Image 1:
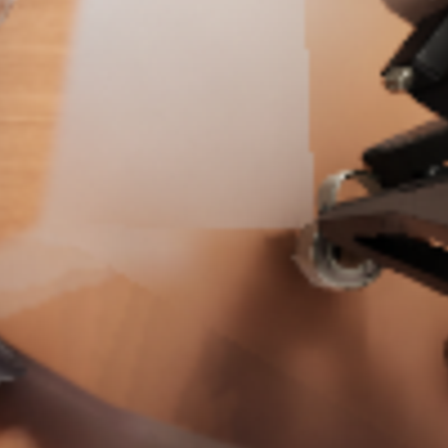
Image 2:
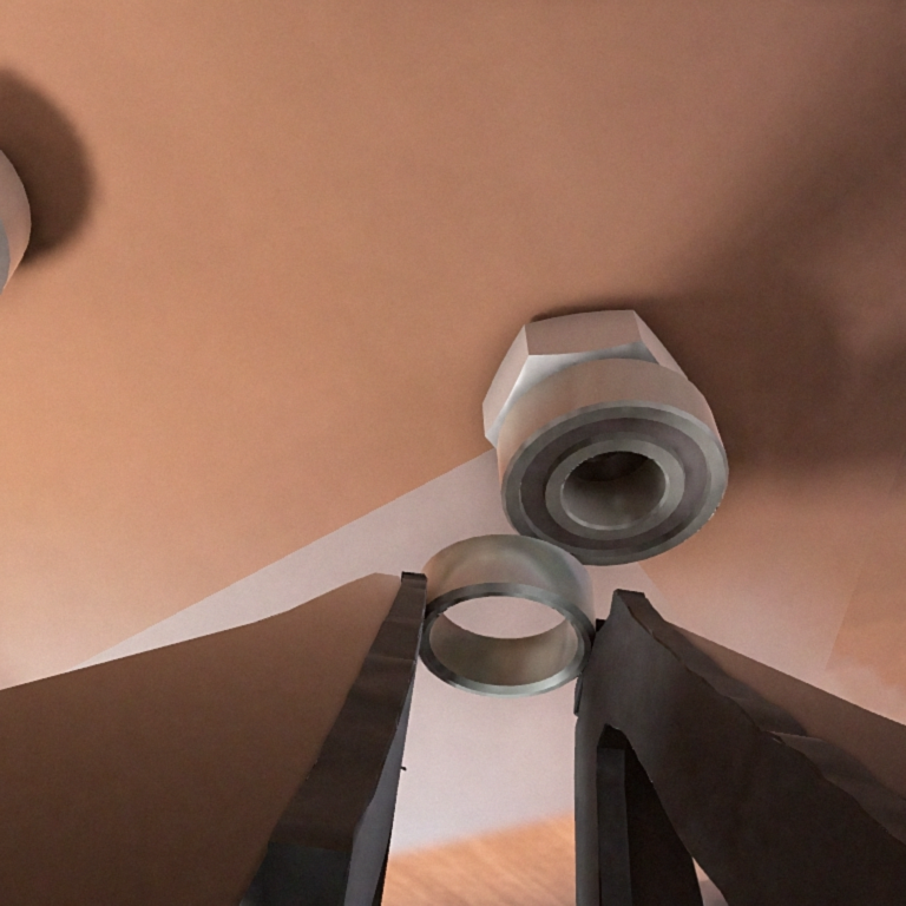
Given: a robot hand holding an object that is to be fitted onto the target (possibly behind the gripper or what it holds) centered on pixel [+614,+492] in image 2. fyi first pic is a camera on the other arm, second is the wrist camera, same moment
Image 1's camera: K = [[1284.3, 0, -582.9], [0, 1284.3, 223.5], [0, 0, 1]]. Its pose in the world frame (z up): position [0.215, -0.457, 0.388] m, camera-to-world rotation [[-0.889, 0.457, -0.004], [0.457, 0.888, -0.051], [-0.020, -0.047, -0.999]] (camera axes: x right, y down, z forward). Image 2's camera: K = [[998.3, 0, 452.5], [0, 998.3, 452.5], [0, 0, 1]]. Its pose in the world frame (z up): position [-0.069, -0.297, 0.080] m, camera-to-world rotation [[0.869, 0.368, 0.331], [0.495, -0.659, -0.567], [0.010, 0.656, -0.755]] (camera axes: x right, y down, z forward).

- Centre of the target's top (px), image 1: [350, 252]
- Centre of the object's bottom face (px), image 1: [345, 202]
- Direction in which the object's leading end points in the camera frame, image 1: [0.00, 0.12, 0.99]
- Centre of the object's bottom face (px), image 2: [505, 590]
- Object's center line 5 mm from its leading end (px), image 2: [503, 631]
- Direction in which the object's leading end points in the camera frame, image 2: [0.07, -0.67, 0.74]
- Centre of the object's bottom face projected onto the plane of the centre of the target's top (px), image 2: [503, 568]
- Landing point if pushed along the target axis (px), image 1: [338, 203]

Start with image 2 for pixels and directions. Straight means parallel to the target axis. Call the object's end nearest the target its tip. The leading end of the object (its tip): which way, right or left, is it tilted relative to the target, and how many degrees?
Right, 5°

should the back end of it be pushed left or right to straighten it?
right

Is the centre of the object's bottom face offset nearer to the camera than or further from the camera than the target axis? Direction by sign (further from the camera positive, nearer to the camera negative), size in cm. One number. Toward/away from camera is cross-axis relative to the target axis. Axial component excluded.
0.87

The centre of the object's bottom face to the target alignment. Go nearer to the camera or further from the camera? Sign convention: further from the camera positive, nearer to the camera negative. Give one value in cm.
-0.87

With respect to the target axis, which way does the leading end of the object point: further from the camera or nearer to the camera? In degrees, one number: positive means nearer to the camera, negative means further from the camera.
1

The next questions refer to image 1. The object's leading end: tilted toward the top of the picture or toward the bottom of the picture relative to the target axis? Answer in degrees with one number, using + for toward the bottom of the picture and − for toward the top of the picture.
4

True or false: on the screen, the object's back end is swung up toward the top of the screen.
True

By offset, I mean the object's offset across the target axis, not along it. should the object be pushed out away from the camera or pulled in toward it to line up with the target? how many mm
pushed out away from the camera, 2.2 mm

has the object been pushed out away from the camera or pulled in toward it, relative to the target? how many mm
pulled in toward the camera, 2.2 mm
